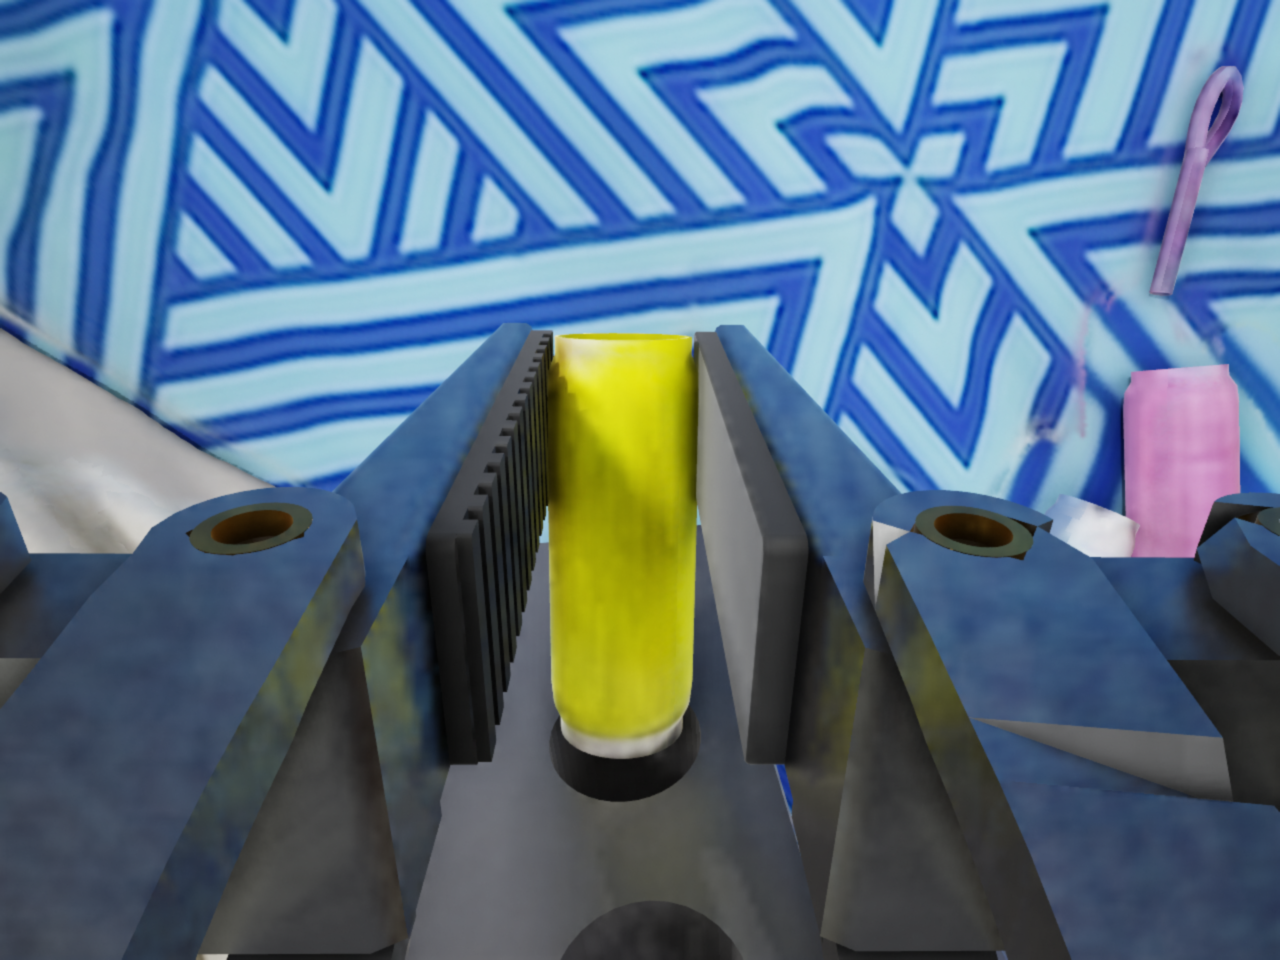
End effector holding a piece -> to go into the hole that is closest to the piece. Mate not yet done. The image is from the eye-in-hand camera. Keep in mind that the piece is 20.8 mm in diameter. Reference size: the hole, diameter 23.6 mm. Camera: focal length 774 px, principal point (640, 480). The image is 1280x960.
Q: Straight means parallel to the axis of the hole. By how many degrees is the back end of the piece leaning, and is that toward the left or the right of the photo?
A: 7°, toward the right.
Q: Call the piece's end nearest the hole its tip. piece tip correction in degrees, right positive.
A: 7
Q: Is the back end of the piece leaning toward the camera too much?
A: No
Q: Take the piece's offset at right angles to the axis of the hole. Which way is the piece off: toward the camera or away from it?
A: Toward the camera, 2 mm.
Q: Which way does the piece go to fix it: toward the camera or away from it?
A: Away from the camera, 2 mm.
